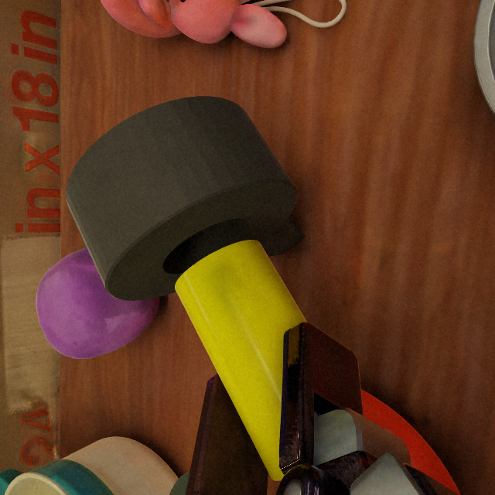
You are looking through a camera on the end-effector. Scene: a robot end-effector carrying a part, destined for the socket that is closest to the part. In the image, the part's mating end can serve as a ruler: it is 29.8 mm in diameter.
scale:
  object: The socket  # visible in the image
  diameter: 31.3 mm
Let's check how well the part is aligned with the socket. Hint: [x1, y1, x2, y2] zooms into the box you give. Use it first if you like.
[110, 130, 380, 400]
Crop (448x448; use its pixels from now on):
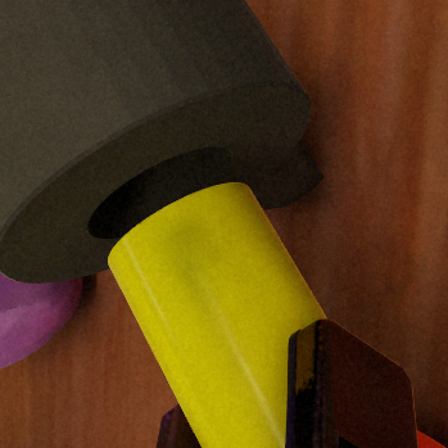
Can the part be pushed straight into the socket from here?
No. Shift the part 1.7 mm away from the camera. Then push it straight in.
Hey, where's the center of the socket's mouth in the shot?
(162, 194)
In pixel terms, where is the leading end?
(179, 225)
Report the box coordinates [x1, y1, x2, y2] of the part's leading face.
[107, 180, 248, 267]
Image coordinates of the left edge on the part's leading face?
(108, 264)
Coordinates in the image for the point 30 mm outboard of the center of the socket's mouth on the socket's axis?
(239, 333)
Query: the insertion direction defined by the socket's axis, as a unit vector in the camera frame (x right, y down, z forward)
[-0.48, -0.83, 0.29]
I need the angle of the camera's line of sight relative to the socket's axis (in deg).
71°
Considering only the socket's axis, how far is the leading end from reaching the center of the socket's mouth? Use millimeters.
7.5 mm
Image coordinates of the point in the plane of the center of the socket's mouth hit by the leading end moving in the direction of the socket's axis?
(161, 192)
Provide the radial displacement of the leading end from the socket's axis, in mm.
1.7 mm
